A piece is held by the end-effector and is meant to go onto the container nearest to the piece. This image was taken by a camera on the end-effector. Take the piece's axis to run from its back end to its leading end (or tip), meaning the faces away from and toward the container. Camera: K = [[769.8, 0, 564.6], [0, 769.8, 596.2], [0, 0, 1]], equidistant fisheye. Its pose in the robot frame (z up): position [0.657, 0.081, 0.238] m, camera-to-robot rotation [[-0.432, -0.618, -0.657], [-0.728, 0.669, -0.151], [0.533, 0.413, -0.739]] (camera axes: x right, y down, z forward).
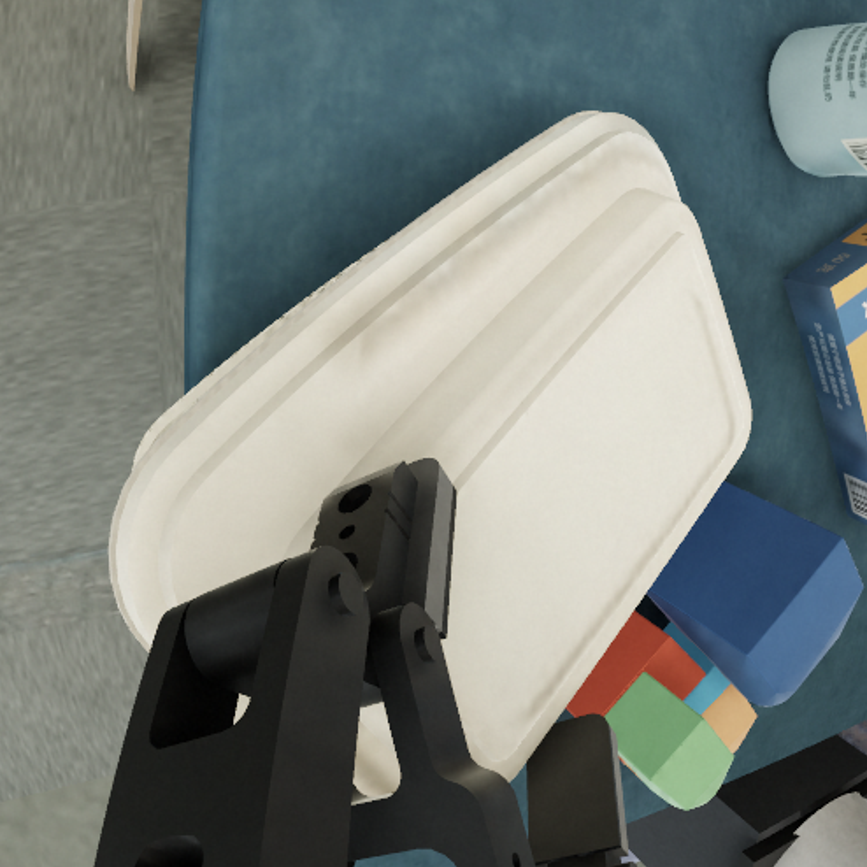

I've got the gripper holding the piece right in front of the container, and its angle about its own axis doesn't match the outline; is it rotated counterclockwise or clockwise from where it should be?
It's rotated 3° clockwise from where it should be.
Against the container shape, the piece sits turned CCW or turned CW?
CW
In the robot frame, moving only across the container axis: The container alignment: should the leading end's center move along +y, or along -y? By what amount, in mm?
-y, 4.0 mm
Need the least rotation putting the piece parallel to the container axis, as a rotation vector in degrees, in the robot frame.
[-18, 3, 0]
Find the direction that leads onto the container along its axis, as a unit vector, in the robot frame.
[0.00, 0.00, -1.00]
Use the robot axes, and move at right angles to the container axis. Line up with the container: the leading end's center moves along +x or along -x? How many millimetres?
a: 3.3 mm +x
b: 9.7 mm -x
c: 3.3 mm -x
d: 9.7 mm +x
c
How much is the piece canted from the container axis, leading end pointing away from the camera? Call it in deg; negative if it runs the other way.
-11
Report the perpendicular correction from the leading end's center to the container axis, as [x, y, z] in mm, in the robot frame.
[-3.3, -4.0, 0.0]
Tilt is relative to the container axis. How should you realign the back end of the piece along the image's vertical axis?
Tilt it down
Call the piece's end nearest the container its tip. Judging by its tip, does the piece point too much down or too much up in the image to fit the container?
down
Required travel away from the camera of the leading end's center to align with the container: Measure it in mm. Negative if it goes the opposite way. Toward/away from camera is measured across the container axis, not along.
4.7
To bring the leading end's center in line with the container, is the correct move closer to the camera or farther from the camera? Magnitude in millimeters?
farther, 4.7 mm
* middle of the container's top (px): (457, 412)
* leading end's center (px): (503, 446)
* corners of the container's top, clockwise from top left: (92, 474), (604, 107), (720, 386), (333, 716)
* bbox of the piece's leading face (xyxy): [110, 113, 710, 826]
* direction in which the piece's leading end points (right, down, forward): [-0.75, -0.22, 0.62]
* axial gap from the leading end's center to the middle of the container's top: 39.7 mm
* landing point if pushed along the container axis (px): (441, 412)
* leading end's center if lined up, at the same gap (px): (521, 446)
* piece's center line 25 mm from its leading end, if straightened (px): (555, 474)
